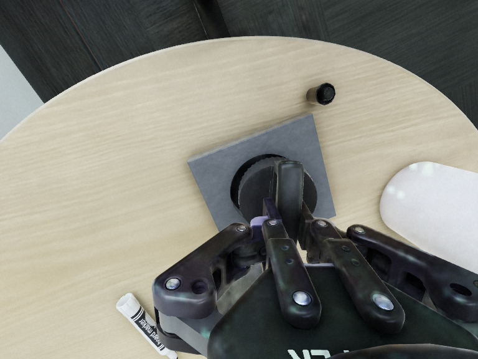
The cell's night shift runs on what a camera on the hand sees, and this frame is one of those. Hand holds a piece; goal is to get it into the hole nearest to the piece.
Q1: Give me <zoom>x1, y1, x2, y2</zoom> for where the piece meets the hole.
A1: <zoom>200, 140, 340, 280</zoom>
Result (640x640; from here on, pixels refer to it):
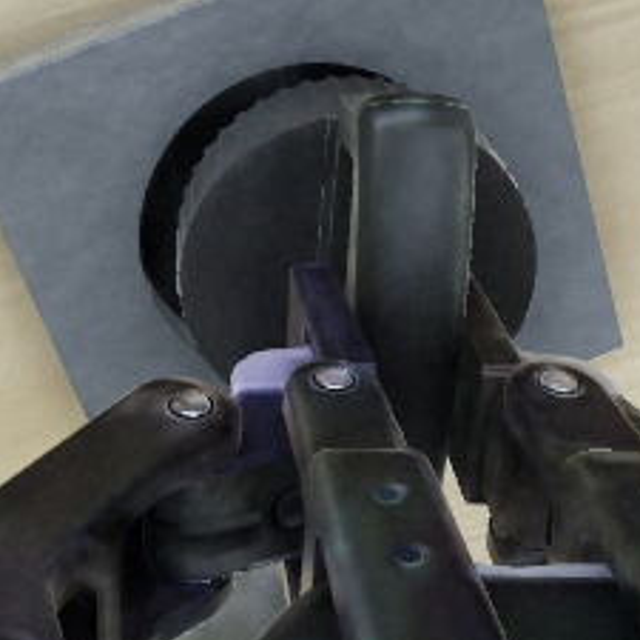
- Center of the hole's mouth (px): (307, 230)
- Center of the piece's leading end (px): (341, 233)
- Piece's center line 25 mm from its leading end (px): (360, 290)
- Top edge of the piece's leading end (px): (351, 72)
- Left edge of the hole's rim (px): (138, 239)
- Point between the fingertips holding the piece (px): (376, 318)
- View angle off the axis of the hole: 26°
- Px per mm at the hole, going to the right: 4.6
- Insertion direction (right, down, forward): [-0.13, -0.31, 0.94]
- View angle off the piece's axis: 26°
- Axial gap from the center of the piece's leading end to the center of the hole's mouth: 6.4 mm
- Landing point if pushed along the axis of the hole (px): (332, 222)
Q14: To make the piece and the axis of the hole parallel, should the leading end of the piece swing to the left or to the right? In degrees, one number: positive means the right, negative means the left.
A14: -8
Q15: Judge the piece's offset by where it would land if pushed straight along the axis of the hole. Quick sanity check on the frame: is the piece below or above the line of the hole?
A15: Above
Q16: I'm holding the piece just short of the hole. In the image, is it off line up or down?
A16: up
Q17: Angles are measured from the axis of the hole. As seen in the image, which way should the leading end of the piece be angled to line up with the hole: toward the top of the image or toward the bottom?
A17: bottom
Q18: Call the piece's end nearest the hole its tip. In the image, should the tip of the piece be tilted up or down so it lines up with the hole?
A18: down
